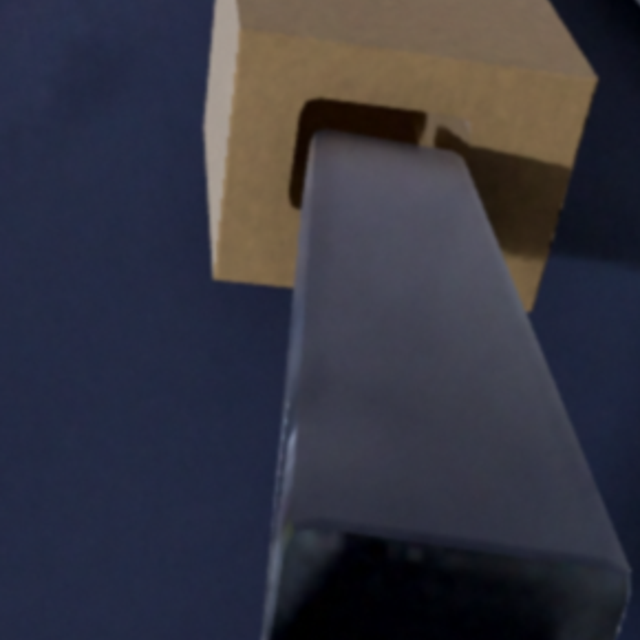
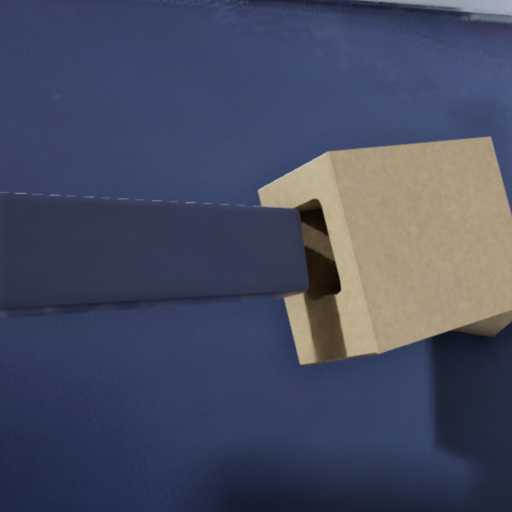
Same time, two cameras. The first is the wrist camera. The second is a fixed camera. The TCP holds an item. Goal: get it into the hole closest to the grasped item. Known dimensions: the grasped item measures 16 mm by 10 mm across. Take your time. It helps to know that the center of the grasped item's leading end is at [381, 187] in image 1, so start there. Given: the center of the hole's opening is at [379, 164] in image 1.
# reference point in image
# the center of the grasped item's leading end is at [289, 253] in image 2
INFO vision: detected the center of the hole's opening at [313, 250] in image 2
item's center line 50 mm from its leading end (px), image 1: [403, 344]
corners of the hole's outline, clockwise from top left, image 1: [301, 95], [475, 118], [450, 228], [285, 209]
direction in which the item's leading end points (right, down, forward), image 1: [-0.03, -0.51, 0.86]
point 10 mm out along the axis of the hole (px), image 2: [267, 259]
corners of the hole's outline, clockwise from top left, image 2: [286, 211], [319, 196], [343, 292], [309, 302]
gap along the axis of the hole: 5 mm
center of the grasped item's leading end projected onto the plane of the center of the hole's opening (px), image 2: [312, 249]
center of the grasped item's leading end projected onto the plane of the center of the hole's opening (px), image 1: [375, 166]
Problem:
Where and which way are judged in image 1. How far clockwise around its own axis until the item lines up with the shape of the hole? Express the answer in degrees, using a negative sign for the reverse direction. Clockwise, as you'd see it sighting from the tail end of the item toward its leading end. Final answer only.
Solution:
-1
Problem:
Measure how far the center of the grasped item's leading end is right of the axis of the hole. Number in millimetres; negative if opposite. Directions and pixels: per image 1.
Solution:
0
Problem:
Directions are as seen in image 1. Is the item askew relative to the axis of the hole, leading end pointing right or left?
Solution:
right
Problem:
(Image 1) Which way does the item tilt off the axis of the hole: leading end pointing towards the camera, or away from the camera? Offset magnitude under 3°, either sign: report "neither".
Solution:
away
